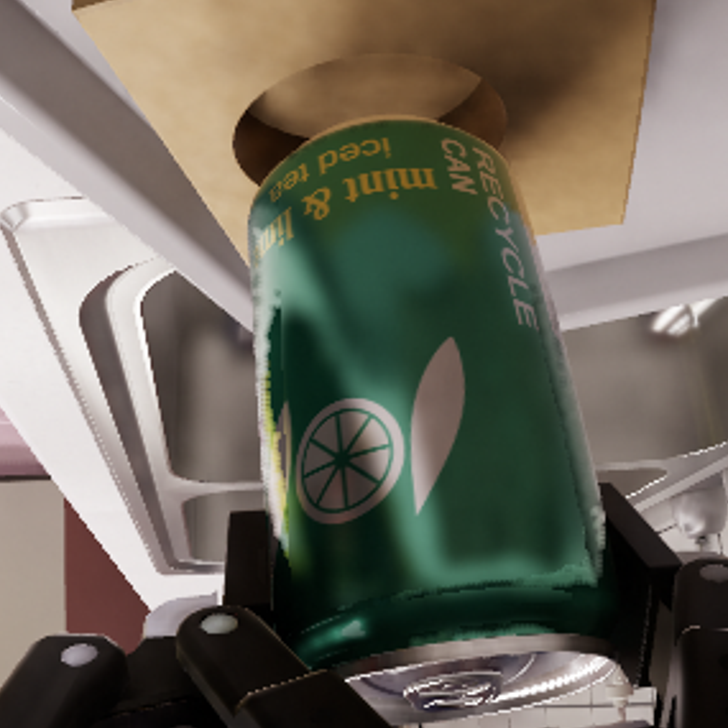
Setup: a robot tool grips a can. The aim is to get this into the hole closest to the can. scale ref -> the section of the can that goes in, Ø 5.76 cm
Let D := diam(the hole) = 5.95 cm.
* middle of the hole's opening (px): x=370, y=140
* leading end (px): x=380, y=191
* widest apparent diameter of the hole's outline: 276 px
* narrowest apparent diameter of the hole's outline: 152 px
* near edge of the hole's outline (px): x=357, y=55
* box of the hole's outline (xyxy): [232, 53, 506, 208]
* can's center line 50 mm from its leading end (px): x=415, y=395
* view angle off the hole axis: 56°
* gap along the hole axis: 11.5 mm
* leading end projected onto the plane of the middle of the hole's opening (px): x=373, y=147
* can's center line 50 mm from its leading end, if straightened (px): x=407, y=416
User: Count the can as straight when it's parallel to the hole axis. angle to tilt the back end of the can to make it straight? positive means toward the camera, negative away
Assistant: -11°
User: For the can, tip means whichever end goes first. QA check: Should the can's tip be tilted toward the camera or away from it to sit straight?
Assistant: The tip should be tilted 11° toward the camera.
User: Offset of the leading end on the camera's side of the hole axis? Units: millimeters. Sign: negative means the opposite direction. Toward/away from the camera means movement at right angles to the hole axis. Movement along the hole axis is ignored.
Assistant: -2.9
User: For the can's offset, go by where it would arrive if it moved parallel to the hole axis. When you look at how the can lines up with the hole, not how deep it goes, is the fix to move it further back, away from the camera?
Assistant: No
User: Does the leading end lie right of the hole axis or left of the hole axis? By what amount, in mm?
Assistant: right, 0.4 mm
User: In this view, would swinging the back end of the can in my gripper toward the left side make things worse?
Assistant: No
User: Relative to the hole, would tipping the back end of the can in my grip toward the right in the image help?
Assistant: No
